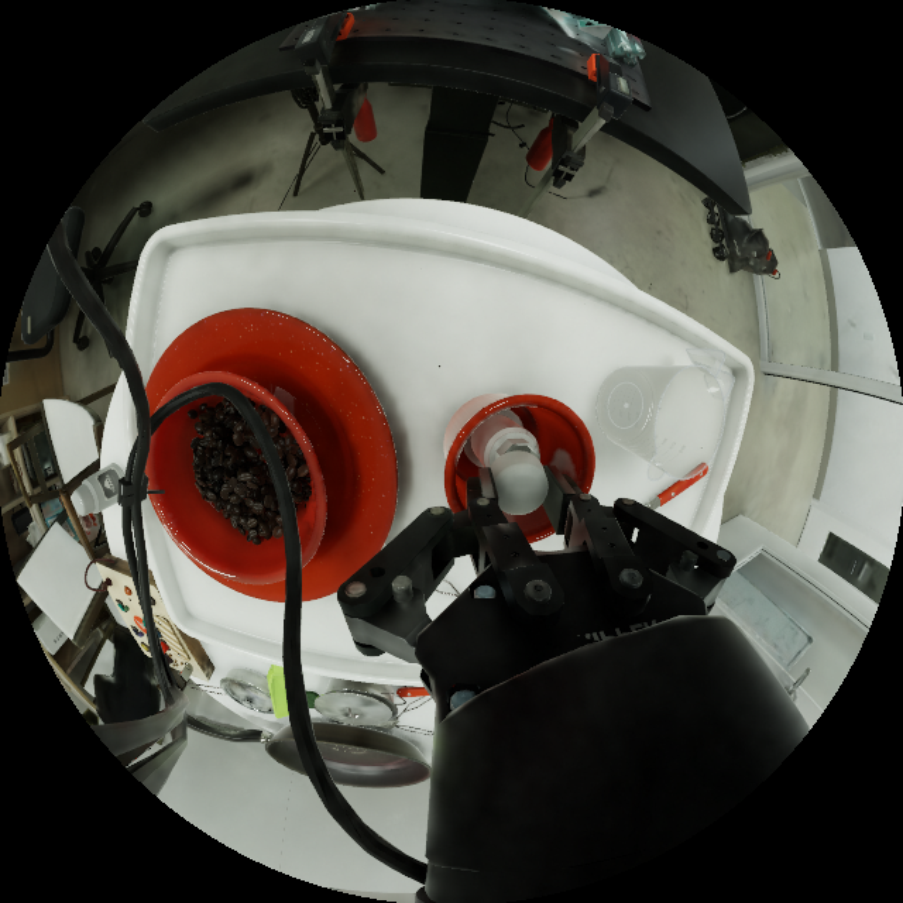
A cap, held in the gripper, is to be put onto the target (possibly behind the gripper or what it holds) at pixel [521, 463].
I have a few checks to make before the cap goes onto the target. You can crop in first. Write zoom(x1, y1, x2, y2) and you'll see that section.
zoom(440, 400, 590, 550)
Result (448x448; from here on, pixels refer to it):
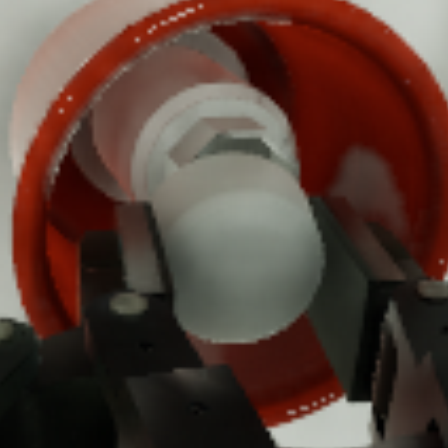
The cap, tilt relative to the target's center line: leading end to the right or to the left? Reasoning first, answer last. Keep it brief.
Leading end at (226, 234)
10 mm back along its center line: (236, 259)
If it were straight, that would be at (243, 254)
The difference has a component of 6.8 px to the left
At about 5.48 px/mm, that's 6.8 / 5.48 = 1.2 mm
Its rear end leans asin(1.2 / 10) = 7° that way, so its leading end points to the right
Answer: right
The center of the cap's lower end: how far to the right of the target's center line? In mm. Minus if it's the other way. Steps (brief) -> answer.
Leading end at (226, 234), target at (242, 191)
Gap along the axis ≈ 14.1 mm
Pushed straight on, it lands at (204, 209)
Its miss has a component of 36.7 px to the left
Scale that way ≈ 4.85 px/mm
Offset = 36.7 / 4.85 = 7.6 mm
Answer: -7.6
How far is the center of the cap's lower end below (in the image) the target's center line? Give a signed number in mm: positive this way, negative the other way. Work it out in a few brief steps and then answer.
Leading end at (226, 234), target at (242, 191)
Gap along the axis ≈ 14.1 mm
Pushed straight on, it lands at (204, 209)
Its miss has a component of 16.1 px toward the bottom of the picture
Scale that way ≈ 4.82 px/mm
Offset = 16.1 / 4.82 = 3.3 mm
Answer: +3.3
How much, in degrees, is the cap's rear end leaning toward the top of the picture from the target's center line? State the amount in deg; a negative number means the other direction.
-6
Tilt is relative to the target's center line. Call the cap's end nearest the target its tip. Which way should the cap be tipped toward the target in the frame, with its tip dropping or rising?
dropping
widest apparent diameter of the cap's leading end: 175 px
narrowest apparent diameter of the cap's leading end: 153 px
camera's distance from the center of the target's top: 18.5 cm
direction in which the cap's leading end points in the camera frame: [0.01, -0.37, 0.93]
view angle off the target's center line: 26 degrees
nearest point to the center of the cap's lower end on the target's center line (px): (266, 215)
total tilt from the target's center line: 9 degrees
